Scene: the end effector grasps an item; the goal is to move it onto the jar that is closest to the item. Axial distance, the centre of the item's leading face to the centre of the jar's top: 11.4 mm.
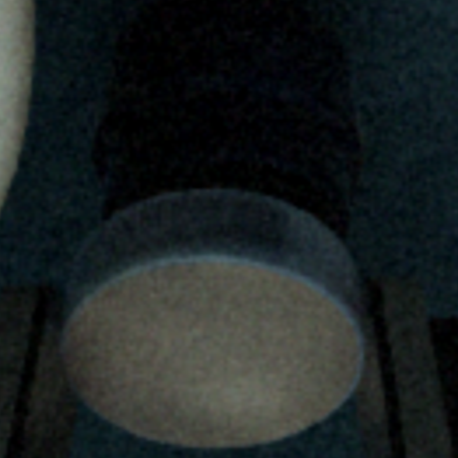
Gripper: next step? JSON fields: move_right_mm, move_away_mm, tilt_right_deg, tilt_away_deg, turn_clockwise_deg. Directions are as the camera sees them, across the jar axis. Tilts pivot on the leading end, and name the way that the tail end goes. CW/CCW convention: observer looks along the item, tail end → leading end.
{"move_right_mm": 1.6, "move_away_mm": -0.1, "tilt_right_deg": -1, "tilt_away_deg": 12, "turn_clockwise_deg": 0}

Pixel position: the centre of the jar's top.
(226, 229)

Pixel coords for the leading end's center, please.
(213, 297)

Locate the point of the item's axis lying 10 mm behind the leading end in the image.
(212, 354)

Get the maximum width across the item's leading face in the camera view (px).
289 px

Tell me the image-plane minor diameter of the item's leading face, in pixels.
196 px

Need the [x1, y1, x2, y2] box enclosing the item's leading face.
[69, 187, 357, 384]

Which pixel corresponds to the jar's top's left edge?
(101, 226)

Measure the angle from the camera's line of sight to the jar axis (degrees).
56°

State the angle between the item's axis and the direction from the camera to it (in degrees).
48°

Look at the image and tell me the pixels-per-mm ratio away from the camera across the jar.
3.9

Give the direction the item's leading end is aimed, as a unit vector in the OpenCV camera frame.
[0.06, -0.68, 0.73]

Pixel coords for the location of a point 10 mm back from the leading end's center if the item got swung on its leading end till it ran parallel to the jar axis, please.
(211, 363)

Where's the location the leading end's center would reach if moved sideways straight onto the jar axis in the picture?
(224, 297)

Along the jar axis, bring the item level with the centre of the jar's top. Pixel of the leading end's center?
(215, 229)
